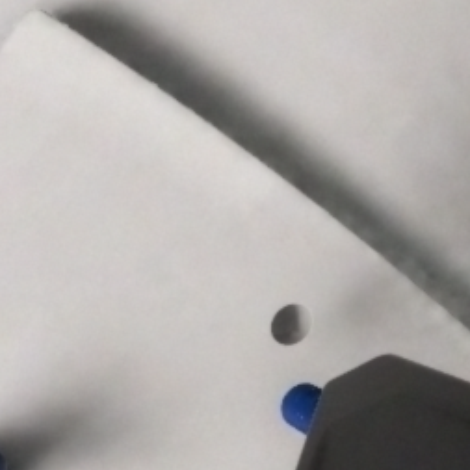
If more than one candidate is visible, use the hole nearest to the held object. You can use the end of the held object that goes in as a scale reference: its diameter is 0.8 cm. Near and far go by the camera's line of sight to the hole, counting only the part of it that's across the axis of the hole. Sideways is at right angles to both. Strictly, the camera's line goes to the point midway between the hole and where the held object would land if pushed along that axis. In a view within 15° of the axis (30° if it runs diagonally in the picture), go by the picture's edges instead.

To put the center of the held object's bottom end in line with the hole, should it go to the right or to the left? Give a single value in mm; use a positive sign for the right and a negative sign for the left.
8.7
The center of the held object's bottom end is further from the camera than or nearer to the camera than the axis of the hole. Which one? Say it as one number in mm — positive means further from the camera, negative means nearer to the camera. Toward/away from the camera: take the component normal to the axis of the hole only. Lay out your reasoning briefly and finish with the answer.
Leading end at [300, 404], hole at [292, 324]
Gap along the axis ≈ 20.5 mm
Pushed straight in, it lands at [260, 353]
Its miss has a component of 1.0 px further from the camera
Scale that way ≈ 4.09 px/mm
Offset = 1.0 / 4.09 = 0.2 mm
Answer: 0.2
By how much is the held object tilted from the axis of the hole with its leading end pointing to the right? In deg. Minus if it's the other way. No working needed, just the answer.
-13
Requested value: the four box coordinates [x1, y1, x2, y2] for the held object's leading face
[280, 382, 320, 426]
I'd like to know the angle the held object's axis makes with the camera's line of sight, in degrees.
34
